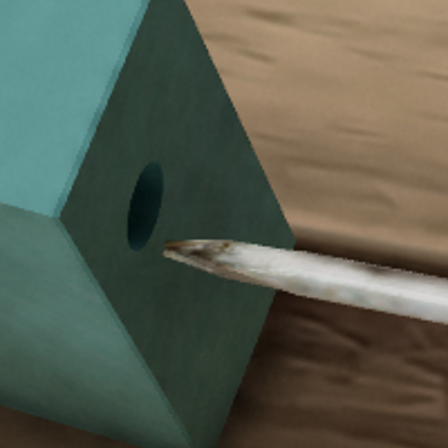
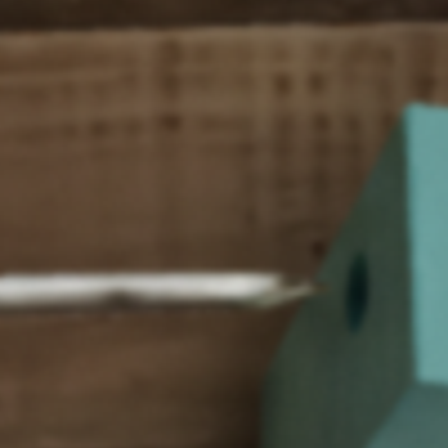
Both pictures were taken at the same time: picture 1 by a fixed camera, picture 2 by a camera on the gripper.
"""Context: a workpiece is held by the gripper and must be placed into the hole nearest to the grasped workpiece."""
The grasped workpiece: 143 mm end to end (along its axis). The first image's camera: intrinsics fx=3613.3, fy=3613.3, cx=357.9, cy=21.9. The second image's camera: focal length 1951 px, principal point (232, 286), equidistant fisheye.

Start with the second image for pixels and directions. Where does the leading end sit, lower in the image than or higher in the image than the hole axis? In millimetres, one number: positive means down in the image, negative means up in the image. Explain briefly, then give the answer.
Leading end at (329, 288), hole at (357, 292)
Gap along the axis ≈ 2.0 mm
Pushed straight in, it lands at (347, 289)
Its miss has a component of 1.5 px up in the image
Scale that way ≈ 9.23 px/mm
Offset = 1.5 / 9.23 = 0.2 mm
So: -0.2
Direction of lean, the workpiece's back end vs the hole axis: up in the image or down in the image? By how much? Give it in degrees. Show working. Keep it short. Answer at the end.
Leading end at (329, 288)
30 mm back along its center line: (54, 293)
If it were straight, that would be at (55, 264)
The difference has a component of 29.7 px down in the image
At about 9.34 px/mm, that's 29.7 / 9.34 = 3.2 mm
Its back end leans asin(3.2 / 30) = 6° that way, so its leading end points up in the image
So: Down, 6 deg
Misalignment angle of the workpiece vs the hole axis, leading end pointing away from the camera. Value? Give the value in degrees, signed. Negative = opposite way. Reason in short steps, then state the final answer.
If it were straight, the workpiece would be seen about 78° from end-on
It's seen about 78° from end-on
Its back end leans 78 - 78 = 0°
So: 0
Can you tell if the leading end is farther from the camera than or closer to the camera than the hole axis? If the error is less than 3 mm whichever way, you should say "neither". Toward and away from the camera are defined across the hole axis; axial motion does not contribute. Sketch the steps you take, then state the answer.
The second image: leading end at (329, 288), hole at (357, 292)
The first image: leading end at (163, 247), hole at (145, 206)
Let g be the gap along the axis, d the offset away from the second image's camera, and s the offset downward in the second image
s ≈ -0.2 mm
In the second image it looks 3.1 mm out along the axis: 0.97 g + 0.23 d = 3.1
In the first image it looks 3.7 mm across the axis (down is positive): 0.72 d - 0.7 s = 3.7
Solving: g = 2.0 mm, d = 4.9 mm
So: Farther
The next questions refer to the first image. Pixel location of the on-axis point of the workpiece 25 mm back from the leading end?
(392, 292)
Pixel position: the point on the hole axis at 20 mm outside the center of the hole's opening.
(321, 254)
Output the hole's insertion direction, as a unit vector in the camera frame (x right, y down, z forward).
[-0.93, -0.23, 0.30]
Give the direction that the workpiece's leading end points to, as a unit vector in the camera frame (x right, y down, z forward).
[-0.96, -0.17, 0.22]
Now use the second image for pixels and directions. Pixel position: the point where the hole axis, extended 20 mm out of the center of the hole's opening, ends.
(172, 275)
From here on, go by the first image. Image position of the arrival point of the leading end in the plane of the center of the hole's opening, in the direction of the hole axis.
(146, 242)
